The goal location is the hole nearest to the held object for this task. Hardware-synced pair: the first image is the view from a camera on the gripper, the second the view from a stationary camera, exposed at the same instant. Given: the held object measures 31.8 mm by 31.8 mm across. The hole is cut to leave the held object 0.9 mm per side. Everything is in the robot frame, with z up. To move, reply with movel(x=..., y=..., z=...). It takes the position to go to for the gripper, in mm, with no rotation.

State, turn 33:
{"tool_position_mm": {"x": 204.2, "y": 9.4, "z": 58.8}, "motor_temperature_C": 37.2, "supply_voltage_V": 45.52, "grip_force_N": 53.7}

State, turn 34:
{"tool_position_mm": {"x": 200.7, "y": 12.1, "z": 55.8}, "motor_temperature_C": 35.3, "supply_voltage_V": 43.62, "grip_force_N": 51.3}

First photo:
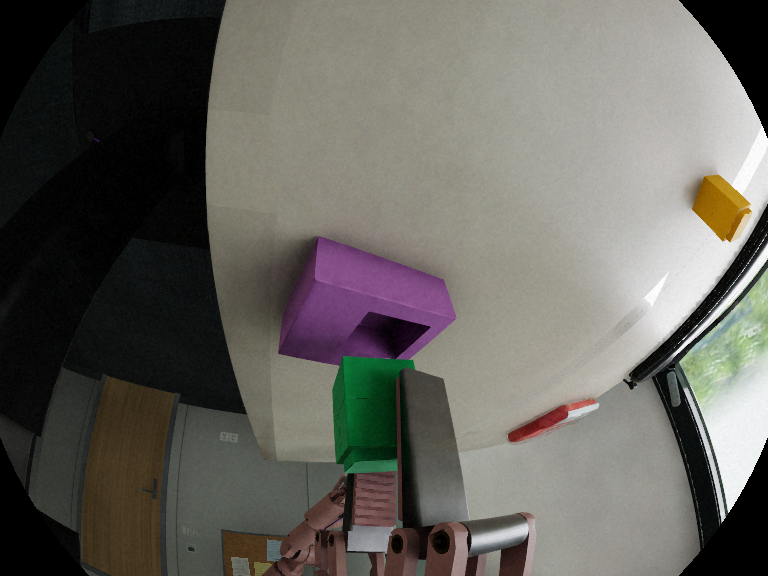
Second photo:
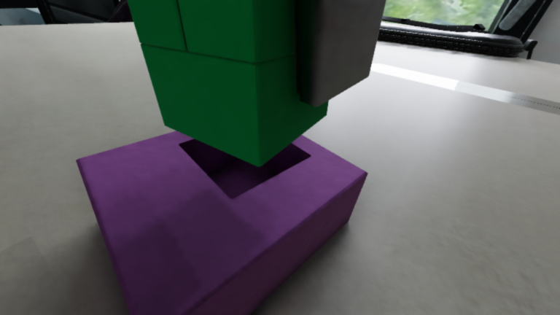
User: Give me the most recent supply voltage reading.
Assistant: 43.62 V
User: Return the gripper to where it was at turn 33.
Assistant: movel(x=204.2, y=9.4, z=58.8)
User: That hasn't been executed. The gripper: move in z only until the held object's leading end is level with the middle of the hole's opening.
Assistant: movel(x=200.7, y=12.1, z=39.0)
